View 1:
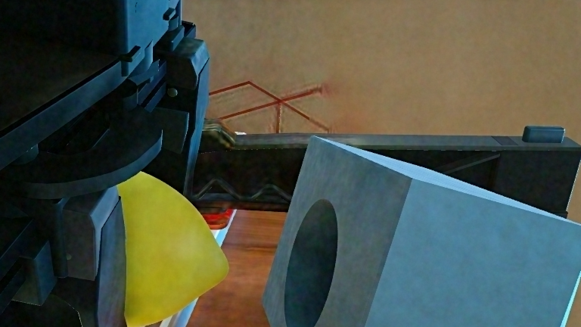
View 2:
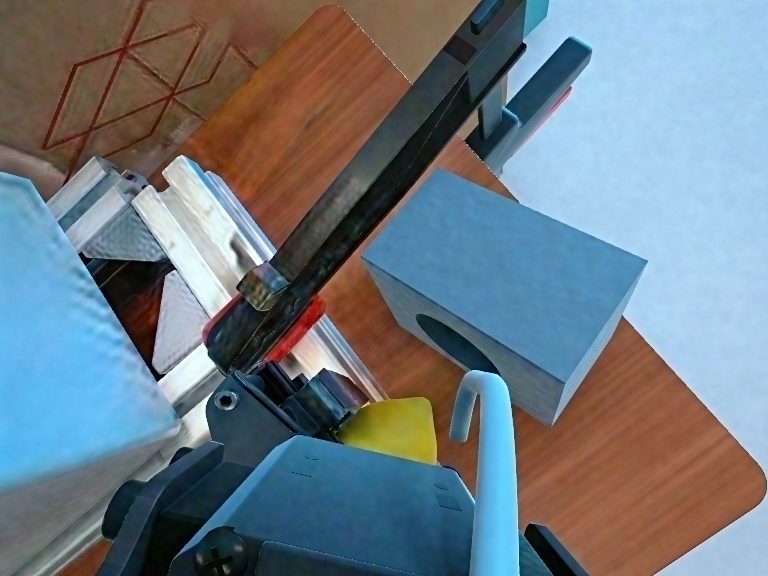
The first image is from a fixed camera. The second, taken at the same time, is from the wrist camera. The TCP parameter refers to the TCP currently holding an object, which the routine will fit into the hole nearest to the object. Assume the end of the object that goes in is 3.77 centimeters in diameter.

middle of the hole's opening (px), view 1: [308, 266]
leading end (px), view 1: [228, 271]
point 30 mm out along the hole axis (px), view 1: [204, 243]
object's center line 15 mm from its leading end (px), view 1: [173, 258]
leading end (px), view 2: [427, 399]
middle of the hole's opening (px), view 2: [456, 347]
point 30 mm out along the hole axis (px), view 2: [408, 410]
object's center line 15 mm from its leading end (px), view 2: [402, 431]
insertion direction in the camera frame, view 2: [0.63, -0.75, 0.22]
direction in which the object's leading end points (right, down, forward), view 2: [0.64, -0.74, 0.22]
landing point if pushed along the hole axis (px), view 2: [461, 354]
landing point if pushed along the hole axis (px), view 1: [304, 286]
